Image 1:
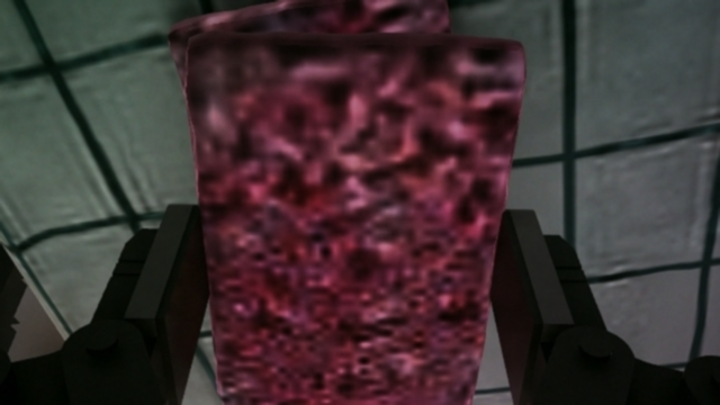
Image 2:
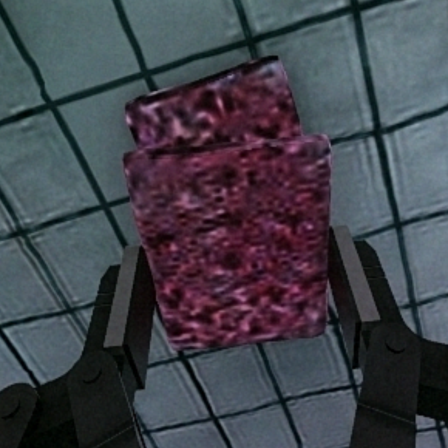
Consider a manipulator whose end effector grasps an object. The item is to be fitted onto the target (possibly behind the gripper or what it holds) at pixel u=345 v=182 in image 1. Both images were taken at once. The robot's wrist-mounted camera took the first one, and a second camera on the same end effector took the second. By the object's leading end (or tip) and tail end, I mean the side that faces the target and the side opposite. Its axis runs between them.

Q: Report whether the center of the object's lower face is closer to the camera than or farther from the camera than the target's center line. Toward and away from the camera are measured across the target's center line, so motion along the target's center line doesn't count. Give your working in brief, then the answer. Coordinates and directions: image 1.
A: Image 1: leading end at x=350, y=242, target at x=345, y=182
Image 2: leading end at x=238, y=251, target at x=238, y=191
Let g be the gap along the axis, d the offset away from image 1's camera, and s the offset to the right in image 1
s ≈ 1.2 mm
In image 1 it looks 12.6 mm out along the axis: 0.63 g + 0.77 d = 12.6
In image 2 it looks 20.3 mm out along the axis: 0.54 g - 0.84 d + 0.06 s = 20.3
Solving: g = 27.7 mm, d = -6.3 mm
So: Closer

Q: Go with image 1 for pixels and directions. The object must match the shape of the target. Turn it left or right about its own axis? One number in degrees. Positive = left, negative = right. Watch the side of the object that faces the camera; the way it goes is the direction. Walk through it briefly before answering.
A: Across its leading end, its midline runs from x=204, y=239 to x=495, y=245
Matched to the target, that would run from x=210, y=264 to x=495, y=219
So it's rolled about 12° right
So: +12

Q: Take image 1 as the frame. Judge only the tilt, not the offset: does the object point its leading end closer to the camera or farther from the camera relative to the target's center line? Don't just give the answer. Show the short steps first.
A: If it were straight, the object would be seen about 44° from end-on
It's seen about 36° from end-on
Its tail end leans 44 - 36 = 8° closer to the camera, so its leading end points farther from the camera
So: Farther

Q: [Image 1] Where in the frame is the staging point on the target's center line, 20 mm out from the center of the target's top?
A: x=344, y=239

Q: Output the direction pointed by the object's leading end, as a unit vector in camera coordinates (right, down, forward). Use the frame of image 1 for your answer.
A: [0.00, -0.55, 0.84]

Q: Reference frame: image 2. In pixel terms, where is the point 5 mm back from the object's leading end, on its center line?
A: x=239, y=262

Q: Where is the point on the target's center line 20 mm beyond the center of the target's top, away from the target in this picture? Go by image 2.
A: x=239, y=222

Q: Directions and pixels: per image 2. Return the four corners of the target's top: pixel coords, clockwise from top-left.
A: x=117, y=107, x=281, y=56, x=340, y=262, x=204, y=297

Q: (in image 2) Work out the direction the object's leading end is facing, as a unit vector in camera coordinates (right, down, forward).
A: [-0.05, -0.52, 0.85]

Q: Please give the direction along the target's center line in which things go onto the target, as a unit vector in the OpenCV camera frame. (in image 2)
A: [-0.02, -0.40, 0.92]

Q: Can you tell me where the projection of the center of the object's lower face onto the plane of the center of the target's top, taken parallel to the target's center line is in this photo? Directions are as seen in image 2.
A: x=237, y=205

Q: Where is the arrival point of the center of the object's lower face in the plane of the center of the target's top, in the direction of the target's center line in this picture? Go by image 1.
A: x=350, y=162

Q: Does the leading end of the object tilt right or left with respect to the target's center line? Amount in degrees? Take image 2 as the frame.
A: Left, 1°

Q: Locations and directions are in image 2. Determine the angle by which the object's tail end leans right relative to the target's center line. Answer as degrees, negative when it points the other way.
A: +1
